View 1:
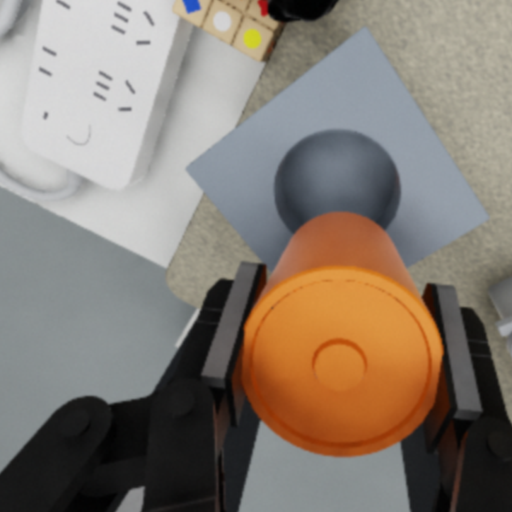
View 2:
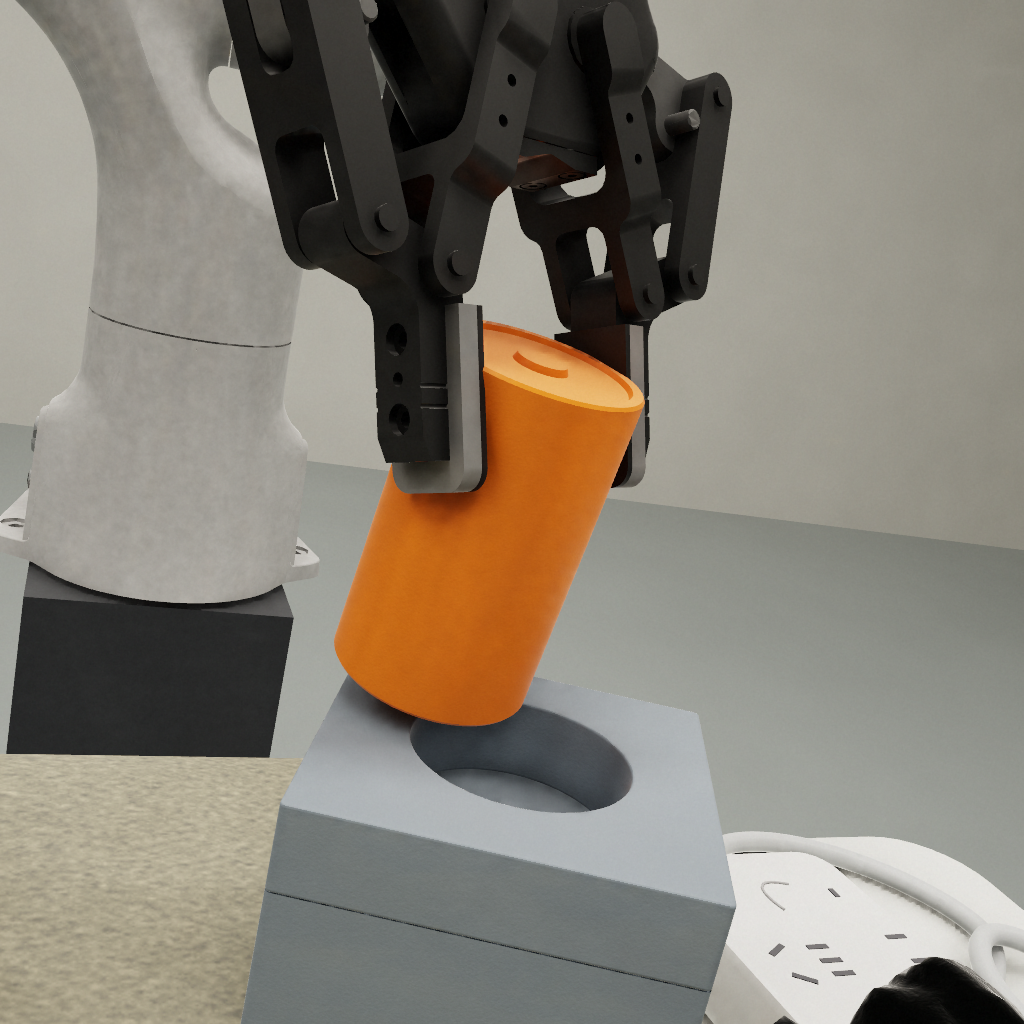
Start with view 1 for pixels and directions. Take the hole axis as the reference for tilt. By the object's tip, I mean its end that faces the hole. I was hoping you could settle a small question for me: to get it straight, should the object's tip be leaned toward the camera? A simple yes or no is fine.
Yes

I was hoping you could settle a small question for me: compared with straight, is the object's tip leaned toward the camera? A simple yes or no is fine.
No

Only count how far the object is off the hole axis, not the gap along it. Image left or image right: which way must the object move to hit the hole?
Image left

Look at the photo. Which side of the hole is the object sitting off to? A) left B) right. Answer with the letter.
B

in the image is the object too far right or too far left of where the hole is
too far right

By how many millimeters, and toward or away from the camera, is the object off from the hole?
30.1 mm away from the camera.

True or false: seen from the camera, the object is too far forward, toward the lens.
False
